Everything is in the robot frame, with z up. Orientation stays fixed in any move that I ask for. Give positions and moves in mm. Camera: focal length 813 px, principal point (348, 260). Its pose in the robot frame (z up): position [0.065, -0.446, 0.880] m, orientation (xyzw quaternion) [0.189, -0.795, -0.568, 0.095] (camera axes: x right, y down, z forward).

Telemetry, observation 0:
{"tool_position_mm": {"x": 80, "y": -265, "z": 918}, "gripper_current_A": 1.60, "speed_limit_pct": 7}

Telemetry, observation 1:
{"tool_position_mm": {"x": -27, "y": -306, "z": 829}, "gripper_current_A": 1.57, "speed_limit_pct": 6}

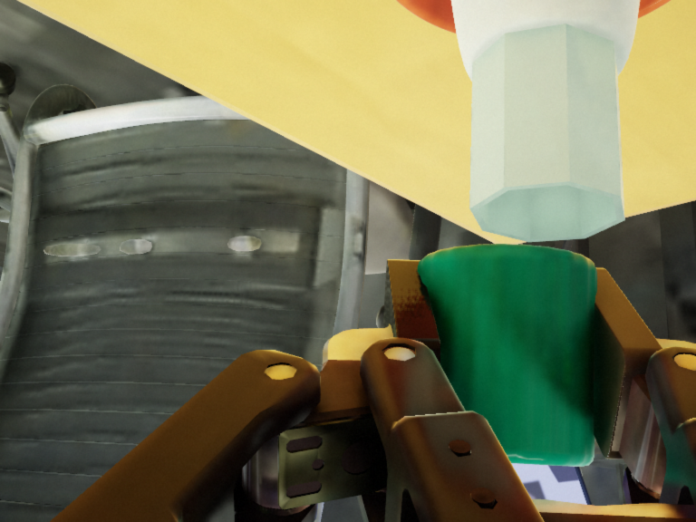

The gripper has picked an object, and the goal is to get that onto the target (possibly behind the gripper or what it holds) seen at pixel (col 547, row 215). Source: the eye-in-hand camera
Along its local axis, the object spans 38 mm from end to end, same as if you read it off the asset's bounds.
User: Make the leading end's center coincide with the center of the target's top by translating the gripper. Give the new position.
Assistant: {"x": -28, "y": -318, "z": 823}

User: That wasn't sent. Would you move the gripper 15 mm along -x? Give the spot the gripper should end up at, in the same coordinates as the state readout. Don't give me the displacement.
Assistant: {"x": -42, "y": -306, "z": 829}

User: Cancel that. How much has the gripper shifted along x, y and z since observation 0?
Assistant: {"x": -107, "y": -41, "z": -89}
